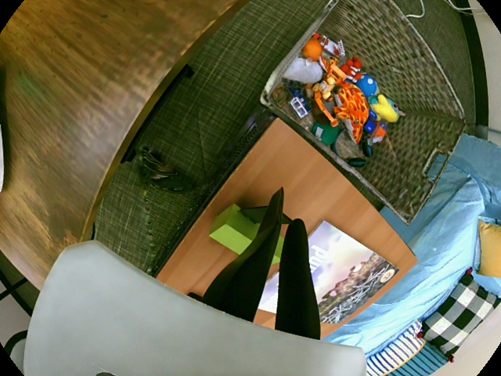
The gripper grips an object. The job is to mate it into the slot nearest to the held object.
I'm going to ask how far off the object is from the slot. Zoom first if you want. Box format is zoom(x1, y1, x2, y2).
zoom(220, 130, 320, 230)
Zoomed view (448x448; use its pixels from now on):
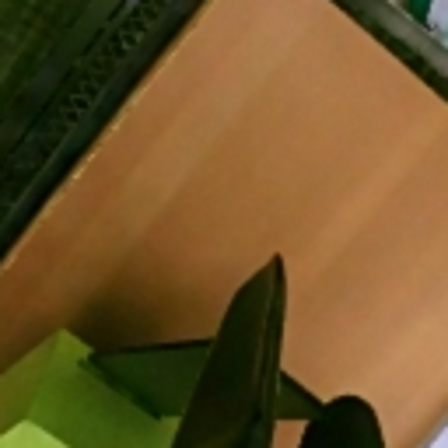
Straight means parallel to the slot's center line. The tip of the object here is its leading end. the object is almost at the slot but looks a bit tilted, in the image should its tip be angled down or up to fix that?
its tip should be angled down.
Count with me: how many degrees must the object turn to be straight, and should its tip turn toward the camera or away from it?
24.2 degrees, toward the camera.
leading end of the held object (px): [126, 385]
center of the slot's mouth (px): [120, 390]
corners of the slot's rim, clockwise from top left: [80, 356], [162, 414], [160, 422], [77, 364]
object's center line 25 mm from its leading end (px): [175, 383]
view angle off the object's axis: 25.4°
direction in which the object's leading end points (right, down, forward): [-0.44, 0.14, 0.89]
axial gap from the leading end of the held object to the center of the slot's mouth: 2 mm
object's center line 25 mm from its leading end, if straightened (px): [192, 340]
